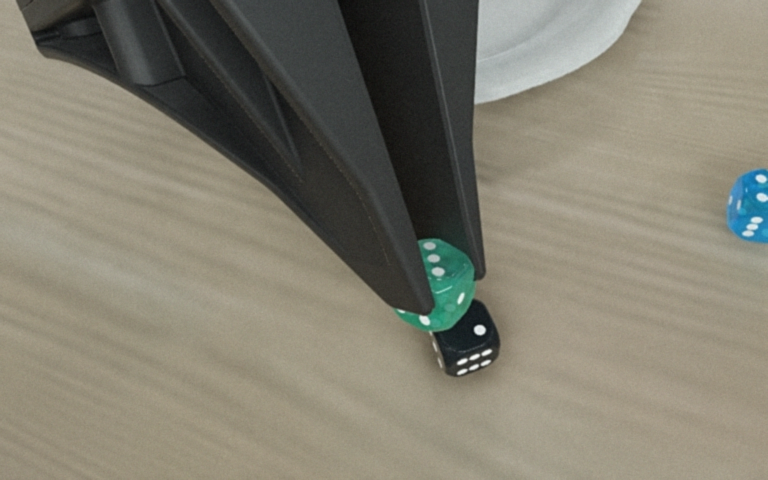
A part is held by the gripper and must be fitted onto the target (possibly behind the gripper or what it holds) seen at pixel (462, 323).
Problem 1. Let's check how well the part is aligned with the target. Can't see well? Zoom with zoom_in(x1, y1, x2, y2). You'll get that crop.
zoom_in(330, 190, 560, 420)
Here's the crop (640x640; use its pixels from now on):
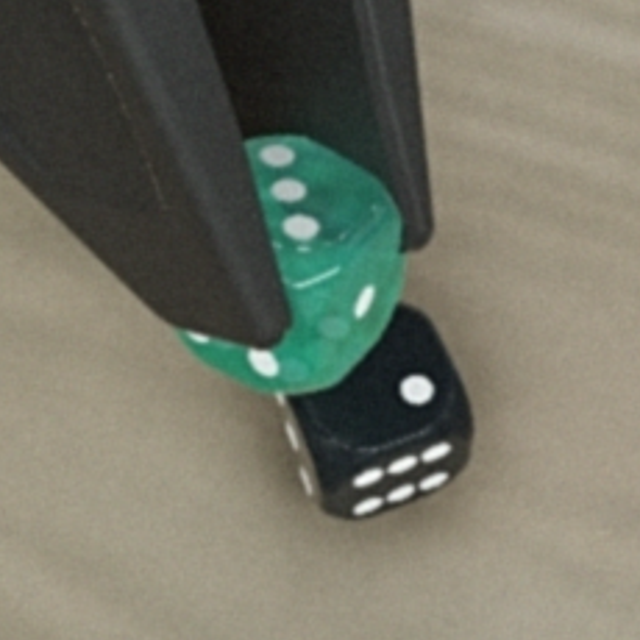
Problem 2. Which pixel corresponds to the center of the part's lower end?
[280, 332]
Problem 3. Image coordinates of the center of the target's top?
[368, 371]
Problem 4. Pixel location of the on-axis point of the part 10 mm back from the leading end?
[286, 232]
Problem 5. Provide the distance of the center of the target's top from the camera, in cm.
15.6 cm
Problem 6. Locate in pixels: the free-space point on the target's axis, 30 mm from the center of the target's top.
[371, 176]
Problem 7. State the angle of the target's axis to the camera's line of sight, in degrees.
26
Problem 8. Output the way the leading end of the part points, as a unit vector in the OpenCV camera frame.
[0.00, 0.80, 0.60]
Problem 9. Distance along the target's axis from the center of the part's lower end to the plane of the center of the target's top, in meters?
0.0110 m
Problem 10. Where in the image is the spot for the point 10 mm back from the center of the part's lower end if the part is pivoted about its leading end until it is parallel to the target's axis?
[275, 268]
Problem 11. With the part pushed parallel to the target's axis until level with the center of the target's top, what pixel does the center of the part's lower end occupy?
[284, 395]
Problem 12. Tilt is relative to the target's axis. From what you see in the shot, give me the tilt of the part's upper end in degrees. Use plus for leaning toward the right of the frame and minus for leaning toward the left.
5°
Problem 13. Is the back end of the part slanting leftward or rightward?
It slants rightward.
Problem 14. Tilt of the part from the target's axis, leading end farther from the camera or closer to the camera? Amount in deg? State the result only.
20° closer
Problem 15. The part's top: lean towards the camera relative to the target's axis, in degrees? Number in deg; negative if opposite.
-20
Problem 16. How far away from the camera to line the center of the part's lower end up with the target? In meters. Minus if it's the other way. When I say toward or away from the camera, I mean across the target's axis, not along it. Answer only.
0.0020
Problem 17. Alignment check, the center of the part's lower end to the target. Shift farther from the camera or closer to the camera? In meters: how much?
0.0020 m farther
